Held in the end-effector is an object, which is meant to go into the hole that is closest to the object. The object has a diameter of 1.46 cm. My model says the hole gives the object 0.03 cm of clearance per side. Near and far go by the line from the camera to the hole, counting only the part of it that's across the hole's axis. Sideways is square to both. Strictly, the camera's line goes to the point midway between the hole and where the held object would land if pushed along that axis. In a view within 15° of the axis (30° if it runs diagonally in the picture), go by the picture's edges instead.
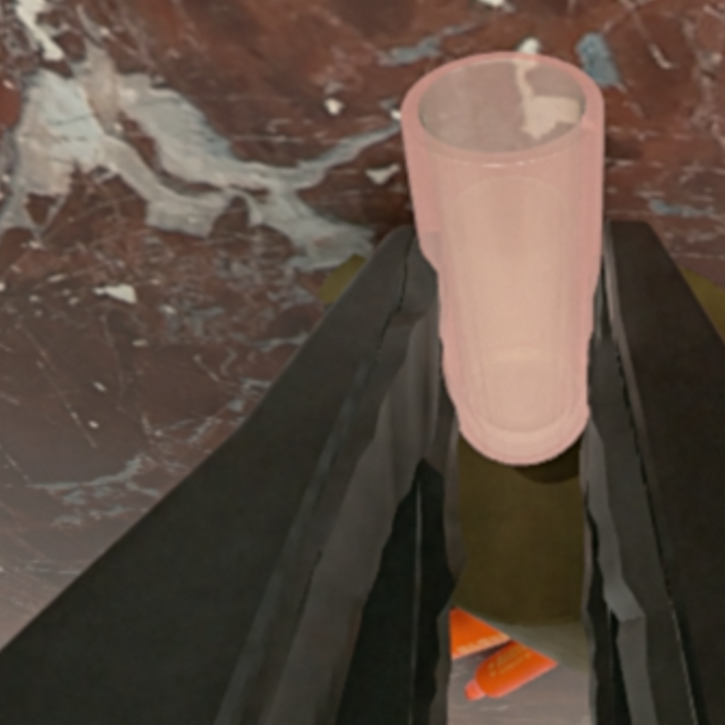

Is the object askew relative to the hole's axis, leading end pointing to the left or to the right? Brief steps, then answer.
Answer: Leading end at x=522, y=404
30 mm back along its center line: x=505, y=166
If it were straight, that would be at x=336, y=208
The difference has a component of 149.5 px to the right
At about 13.13 px/mm, that's 149.5 / 13.13 = 11.4 mm
Its rear end leans asin(11.4 / 30) = 22° that way, so its leading end points to the left
Final answer: Left
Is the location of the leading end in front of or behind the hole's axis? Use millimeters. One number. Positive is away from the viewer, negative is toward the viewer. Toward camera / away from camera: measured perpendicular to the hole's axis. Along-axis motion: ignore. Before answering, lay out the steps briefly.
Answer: Leading end at x=522, y=404, hole at x=561, y=421
Gap along the axis ≈ 9.5 mm
Pushed straight in, it lands at x=564, y=447
Its miss has a component of 20.8 px toward the viewer
Scale that way ≈ 6.9 px/mm
Offset = 20.8 / 6.9 = 3.0 mm
Final answer: -3.0
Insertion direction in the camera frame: [0.47, 0.61, 0.64]
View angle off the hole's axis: 41°
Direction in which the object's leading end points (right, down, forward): [0.03, 0.70, 0.71]
